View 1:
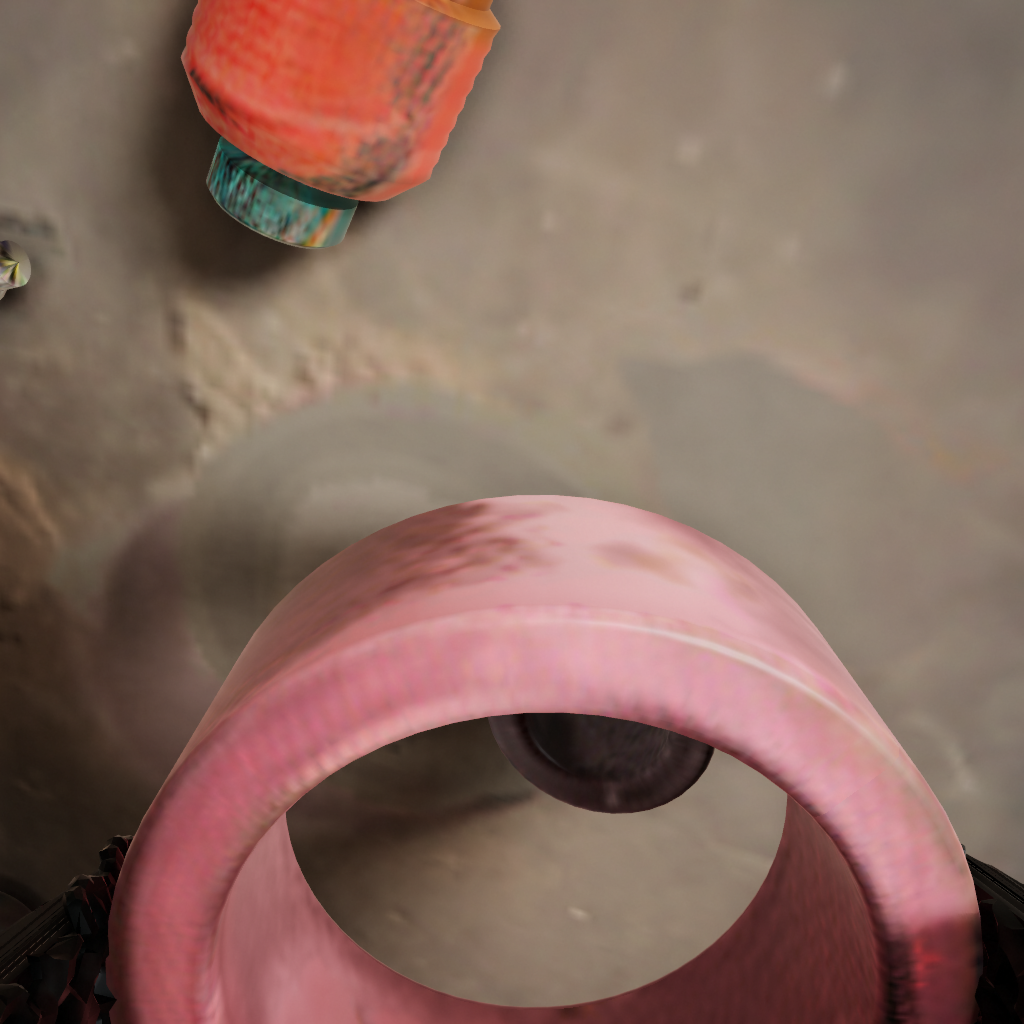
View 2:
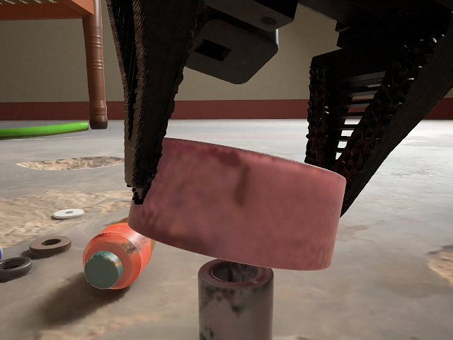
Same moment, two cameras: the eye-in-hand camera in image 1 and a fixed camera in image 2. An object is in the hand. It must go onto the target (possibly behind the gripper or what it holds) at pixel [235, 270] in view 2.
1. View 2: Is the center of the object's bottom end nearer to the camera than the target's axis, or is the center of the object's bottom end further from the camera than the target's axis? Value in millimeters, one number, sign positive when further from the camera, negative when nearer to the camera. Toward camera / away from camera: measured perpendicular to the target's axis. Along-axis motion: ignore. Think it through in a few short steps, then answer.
View 2: leading end at (228, 241), target at (235, 270)
View 1: leading end at (535, 803), target at (596, 721)
Let g be the gap along the axis, d the offset away from view 2's camera, and s the offset to the right in view 2
s ≈ -2.6 mm
In view 2 it looks 9.8 mm out along the axis: 0.91 g + 0.42 d = 9.8
In view 1 it looks 10.4 mm out along the axis: 0.6 g - 0.78 d + 0.14 s = 10.4
Solving: g = 12.6 mm, d = -4.1 mm
=> -4.1
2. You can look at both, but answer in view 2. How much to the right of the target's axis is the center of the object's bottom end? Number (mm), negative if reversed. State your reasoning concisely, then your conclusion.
Leading end at (228, 241), target at (235, 270)
Gap along the axis ≈ 12.6 mm
Pushed straight on, it lands at (228, 275)
Its miss has a component of 7.3 px to the left
Scale that way ≈ 2.77 px/mm
Offset = 7.3 / 2.77 = 2.6 mm
=> -2.6
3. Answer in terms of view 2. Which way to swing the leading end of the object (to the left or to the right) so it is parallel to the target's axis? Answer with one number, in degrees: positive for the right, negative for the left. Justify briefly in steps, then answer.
Leading end at (228, 241)
20 mm back along its center line: (239, 185)
If it were straight, that would be at (227, 185)
The difference has a component of 11.8 px to the right
At about 2.89 px/mm, that's 11.8 / 2.89 = 4.1 mm
Its tail end leans asin(4.1 / 20) = 12° that way, so its leading end points to the left
=> +12
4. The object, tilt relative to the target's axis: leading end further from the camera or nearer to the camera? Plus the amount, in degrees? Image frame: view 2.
nearer, 12°
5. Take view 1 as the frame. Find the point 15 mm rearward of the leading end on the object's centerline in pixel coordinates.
(539, 897)
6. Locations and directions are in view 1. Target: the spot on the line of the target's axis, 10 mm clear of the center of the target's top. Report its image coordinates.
(577, 775)
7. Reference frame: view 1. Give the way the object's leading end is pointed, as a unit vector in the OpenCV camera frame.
[0.00, -0.30, 0.95]
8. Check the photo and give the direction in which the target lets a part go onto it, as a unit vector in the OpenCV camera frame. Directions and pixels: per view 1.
[0.27, -0.39, 0.88]
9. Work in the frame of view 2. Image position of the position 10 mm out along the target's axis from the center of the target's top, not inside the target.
(235, 244)
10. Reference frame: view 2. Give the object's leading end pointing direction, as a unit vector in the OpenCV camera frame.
[-0.20, 0.98, -0.05]
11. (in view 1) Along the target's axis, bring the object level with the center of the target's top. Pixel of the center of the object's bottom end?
(562, 733)
